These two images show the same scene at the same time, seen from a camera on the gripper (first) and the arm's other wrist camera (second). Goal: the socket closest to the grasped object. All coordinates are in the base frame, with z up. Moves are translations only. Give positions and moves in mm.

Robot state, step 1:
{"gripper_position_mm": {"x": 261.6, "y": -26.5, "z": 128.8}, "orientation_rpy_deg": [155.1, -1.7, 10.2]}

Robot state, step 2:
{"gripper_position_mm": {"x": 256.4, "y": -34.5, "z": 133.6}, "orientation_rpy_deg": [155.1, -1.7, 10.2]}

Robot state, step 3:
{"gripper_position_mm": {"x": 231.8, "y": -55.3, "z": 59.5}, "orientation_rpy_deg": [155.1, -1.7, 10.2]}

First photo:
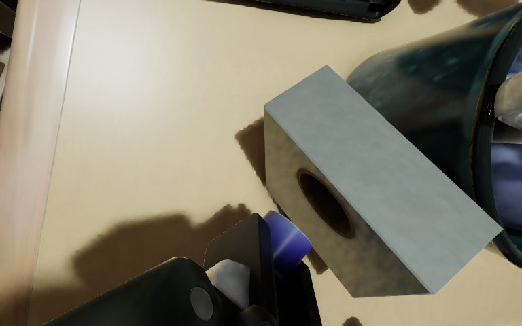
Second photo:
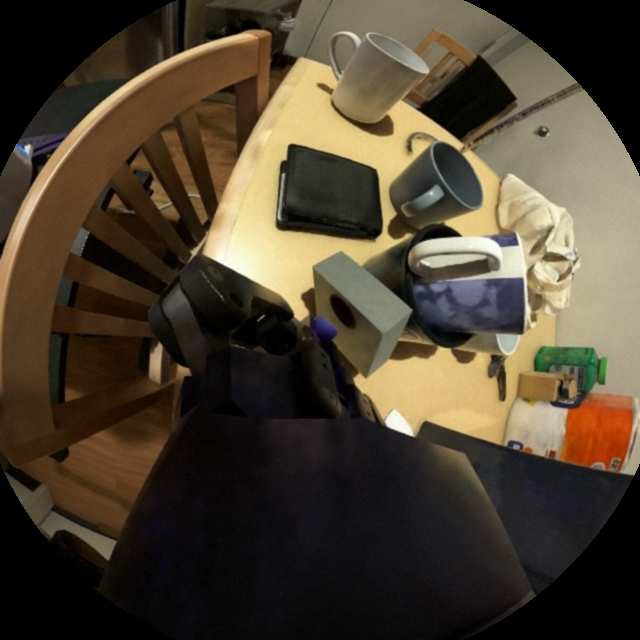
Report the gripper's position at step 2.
{"x": 256.4, "y": -34.5, "z": 133.6}
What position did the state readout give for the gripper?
{"x": 231.8, "y": -55.3, "z": 59.5}
